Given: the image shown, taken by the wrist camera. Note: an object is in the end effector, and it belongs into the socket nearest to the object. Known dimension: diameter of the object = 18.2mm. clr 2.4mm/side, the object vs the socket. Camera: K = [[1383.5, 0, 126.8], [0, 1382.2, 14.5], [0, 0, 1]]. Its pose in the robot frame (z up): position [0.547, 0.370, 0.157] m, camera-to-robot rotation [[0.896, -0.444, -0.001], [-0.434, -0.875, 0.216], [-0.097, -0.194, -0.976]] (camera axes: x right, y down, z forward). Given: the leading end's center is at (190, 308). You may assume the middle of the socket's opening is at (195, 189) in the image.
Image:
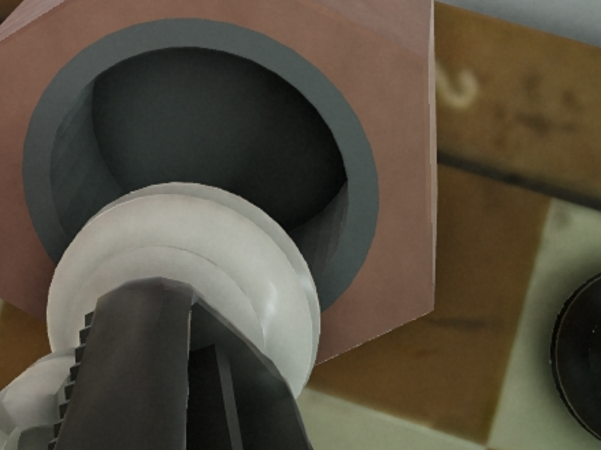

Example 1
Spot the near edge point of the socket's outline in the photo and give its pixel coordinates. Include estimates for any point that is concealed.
(244, 57)
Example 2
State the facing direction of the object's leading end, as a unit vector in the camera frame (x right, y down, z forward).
[0.30, -0.15, 0.94]
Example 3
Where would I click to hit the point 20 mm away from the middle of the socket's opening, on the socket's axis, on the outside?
(139, 328)
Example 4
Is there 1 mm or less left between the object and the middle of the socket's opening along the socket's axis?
no
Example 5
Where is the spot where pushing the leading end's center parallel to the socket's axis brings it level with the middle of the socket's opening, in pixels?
(217, 229)
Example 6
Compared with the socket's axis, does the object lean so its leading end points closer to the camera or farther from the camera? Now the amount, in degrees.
farther, 8 degrees
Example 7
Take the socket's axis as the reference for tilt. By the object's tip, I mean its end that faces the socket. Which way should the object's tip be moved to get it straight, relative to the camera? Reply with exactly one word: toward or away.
toward
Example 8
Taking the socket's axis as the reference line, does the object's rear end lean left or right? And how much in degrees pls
left, 7 degrees
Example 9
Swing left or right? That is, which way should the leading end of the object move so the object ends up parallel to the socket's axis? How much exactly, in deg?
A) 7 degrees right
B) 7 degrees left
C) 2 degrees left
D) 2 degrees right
B
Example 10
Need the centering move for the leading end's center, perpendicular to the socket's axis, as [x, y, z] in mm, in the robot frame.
[-0.1, 3.4, 1.4]
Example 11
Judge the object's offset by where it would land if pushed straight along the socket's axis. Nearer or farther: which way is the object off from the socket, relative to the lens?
Farther
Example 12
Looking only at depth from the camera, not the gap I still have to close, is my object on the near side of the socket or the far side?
It's on the far side.
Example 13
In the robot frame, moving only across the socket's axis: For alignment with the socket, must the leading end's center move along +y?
yes
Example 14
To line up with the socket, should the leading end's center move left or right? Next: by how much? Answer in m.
left, 0.0026 m
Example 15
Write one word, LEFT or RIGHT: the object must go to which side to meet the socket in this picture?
LEFT
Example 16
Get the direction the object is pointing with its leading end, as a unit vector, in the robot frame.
[0.33, 0.21, -0.92]
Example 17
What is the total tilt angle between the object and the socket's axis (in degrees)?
11 degrees
